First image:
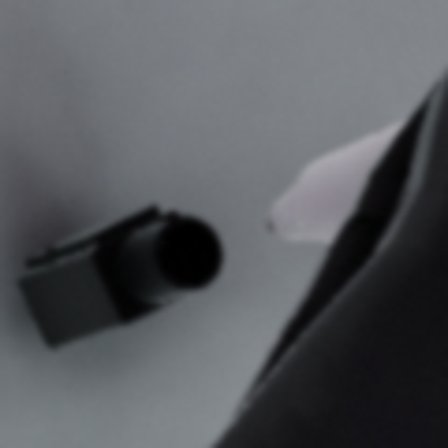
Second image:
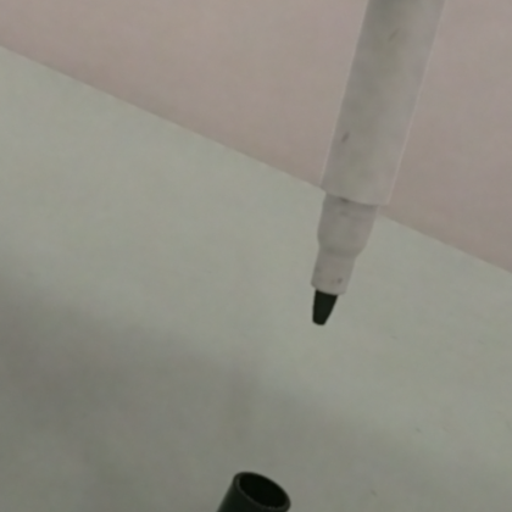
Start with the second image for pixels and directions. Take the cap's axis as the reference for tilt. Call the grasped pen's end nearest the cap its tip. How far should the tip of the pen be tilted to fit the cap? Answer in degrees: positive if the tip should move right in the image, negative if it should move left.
-10.4°
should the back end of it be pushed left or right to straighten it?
right
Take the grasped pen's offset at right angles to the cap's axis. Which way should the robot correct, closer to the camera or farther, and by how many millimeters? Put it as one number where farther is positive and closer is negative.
+1.2 mm
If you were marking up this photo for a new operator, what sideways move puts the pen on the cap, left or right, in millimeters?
Right, 3.4 mm
